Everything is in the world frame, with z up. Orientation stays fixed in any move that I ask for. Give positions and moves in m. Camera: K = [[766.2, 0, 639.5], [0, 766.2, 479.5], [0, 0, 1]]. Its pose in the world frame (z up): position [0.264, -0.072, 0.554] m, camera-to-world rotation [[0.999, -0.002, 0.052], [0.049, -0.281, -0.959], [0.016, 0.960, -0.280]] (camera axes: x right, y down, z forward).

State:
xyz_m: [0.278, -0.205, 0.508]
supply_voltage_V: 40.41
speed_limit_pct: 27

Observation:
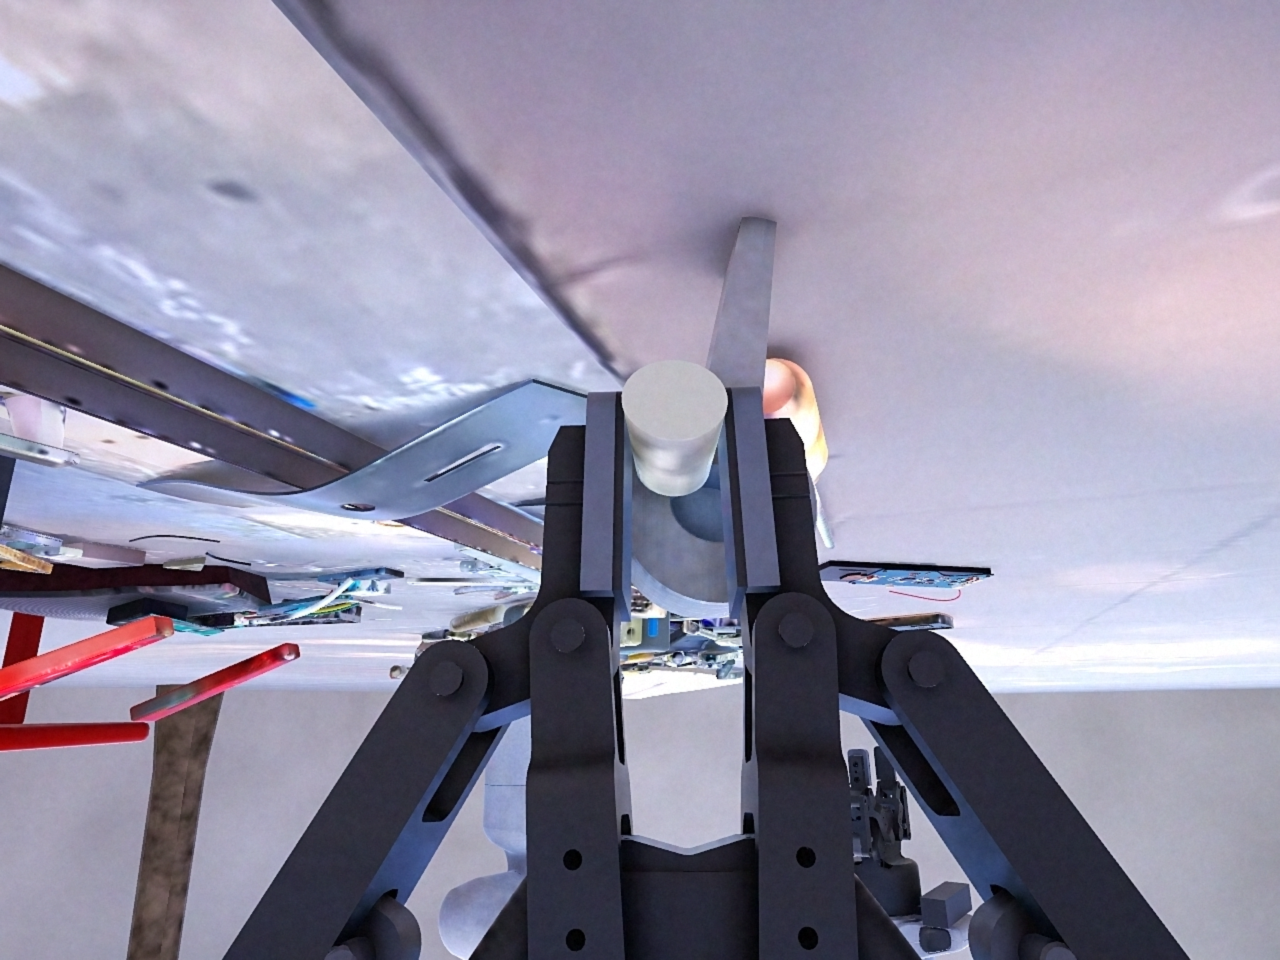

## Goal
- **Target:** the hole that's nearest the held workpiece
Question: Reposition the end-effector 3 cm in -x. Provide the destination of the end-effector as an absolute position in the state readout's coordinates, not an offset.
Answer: [0.248, -0.205, 0.508]
